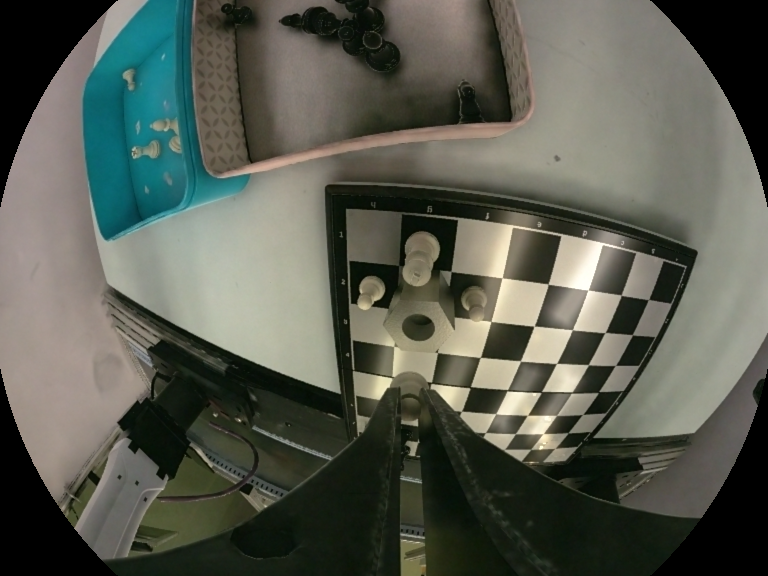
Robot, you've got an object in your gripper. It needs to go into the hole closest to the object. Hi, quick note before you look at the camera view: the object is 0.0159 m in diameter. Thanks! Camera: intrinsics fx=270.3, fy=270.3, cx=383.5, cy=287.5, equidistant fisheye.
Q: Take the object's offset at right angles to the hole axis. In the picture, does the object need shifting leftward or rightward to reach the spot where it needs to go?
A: It needs shifting leftward.

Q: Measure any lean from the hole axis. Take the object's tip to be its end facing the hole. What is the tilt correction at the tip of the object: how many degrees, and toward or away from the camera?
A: 28° toward the camera

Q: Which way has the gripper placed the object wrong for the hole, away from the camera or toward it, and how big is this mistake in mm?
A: Away from the camera, 4.8 mm.

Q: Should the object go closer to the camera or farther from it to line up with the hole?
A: Closer

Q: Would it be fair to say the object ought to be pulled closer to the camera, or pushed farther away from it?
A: pulled

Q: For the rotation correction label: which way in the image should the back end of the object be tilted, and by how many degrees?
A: Left, 4°
